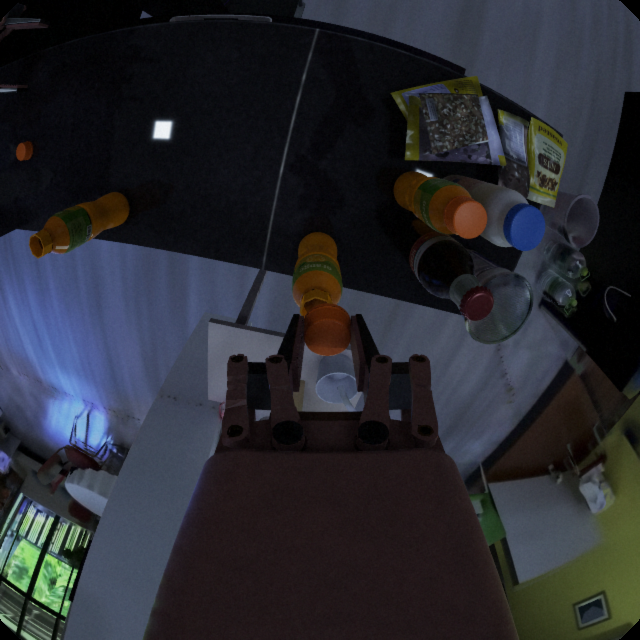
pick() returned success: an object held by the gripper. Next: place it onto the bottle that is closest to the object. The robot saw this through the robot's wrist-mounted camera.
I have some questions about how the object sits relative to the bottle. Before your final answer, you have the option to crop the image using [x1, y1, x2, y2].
[270, 250, 370, 350]
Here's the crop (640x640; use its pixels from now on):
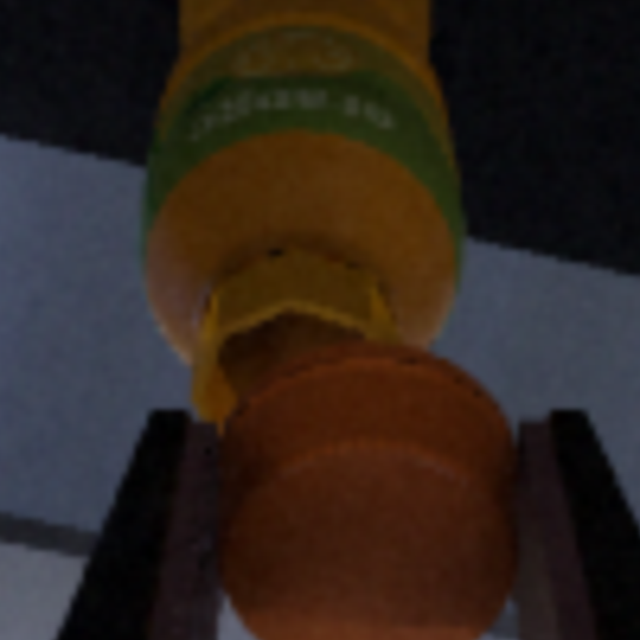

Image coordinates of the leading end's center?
[366, 469]

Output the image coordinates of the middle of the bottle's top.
[297, 394]

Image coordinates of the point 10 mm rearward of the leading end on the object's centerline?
[368, 527]

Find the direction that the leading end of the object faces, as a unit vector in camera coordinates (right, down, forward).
[0.00, -0.57, 0.82]

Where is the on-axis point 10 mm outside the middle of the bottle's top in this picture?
[296, 436]

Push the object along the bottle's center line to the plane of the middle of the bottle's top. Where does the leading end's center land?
[360, 317]

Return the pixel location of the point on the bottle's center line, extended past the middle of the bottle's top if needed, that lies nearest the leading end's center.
[294, 553]

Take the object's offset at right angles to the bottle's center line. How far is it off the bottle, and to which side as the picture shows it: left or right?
7.8 mm to the right

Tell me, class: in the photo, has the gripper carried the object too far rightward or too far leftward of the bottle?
It has carried it too far rightward.

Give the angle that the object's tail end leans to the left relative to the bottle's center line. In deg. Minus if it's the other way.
0

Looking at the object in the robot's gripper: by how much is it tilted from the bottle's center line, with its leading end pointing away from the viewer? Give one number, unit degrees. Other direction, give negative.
-3

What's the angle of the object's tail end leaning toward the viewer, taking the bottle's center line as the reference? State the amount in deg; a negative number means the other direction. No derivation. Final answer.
-3

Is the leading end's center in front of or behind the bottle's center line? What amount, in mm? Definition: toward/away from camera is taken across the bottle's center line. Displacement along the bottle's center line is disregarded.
in front, 10.7 mm

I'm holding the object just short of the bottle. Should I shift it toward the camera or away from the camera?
I should shift it away from the camera.
